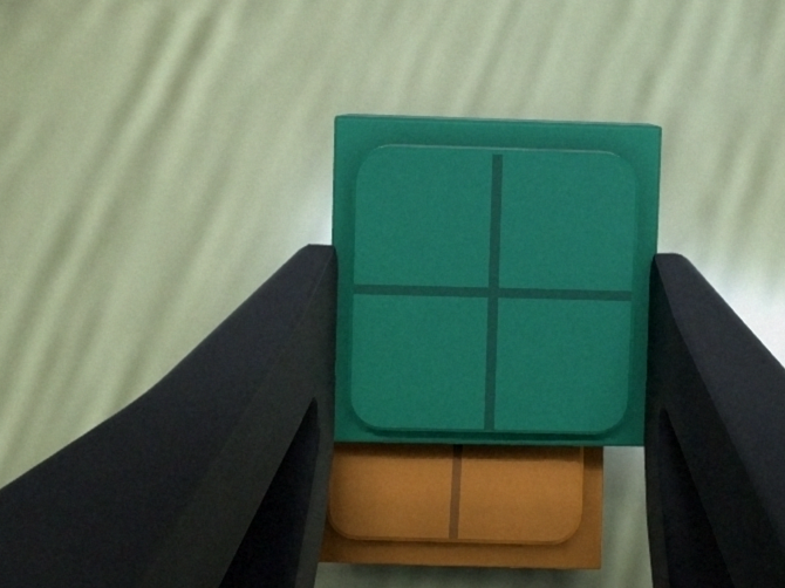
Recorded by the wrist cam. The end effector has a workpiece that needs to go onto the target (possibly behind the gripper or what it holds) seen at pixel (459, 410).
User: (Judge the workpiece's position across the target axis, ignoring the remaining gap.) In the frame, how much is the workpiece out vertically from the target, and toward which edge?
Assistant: 14.2 mm, toward the top edge

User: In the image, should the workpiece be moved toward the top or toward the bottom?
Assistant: Bottom

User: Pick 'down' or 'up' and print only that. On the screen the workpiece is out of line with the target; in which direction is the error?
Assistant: up

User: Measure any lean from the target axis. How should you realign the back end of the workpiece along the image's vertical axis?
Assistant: Tilt it up

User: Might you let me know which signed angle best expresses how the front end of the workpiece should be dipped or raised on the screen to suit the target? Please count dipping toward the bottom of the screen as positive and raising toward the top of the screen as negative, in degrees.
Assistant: +18°

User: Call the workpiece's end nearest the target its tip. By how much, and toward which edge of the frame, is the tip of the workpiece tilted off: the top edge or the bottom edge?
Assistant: 18° toward the top edge

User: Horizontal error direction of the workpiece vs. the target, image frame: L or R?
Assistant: R

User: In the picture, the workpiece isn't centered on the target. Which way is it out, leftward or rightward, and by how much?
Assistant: Rightward, 3.5 mm
